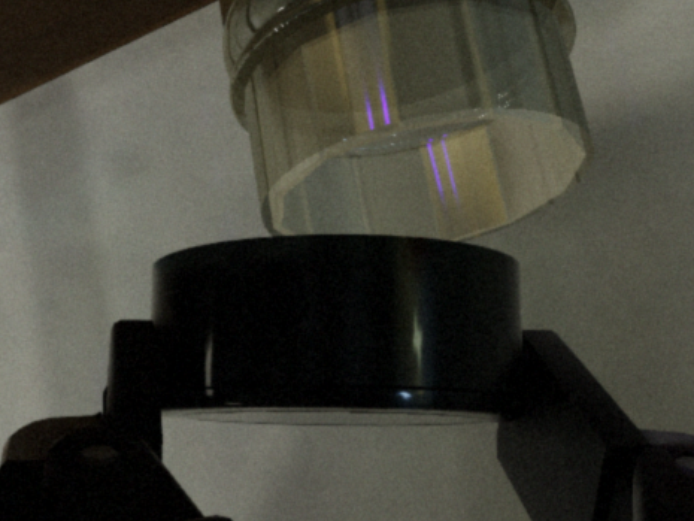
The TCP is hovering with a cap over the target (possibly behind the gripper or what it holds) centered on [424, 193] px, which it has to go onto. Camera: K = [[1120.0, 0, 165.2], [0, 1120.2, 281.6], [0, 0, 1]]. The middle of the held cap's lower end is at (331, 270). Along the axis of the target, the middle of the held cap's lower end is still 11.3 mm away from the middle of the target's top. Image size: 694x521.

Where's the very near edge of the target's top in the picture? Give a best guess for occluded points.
(418, 121)
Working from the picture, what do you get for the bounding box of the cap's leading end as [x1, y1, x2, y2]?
[151, 233, 519, 297]
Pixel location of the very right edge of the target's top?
(586, 160)
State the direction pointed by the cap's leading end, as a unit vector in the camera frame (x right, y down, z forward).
[0.02, -0.99, 0.16]
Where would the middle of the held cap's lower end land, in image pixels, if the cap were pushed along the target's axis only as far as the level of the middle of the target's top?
(319, 202)
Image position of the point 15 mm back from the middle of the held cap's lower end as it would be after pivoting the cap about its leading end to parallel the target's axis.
(347, 365)
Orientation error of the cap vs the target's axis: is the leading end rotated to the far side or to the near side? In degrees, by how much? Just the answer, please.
10 deg to the near side
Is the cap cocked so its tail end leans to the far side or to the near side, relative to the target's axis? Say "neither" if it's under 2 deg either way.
far side
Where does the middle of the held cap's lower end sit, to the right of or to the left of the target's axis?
left
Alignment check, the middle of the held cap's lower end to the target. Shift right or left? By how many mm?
15.8 mm right
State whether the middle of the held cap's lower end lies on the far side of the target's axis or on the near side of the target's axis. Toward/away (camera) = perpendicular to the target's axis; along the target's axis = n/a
near side
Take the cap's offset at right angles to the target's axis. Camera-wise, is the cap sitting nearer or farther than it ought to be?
nearer
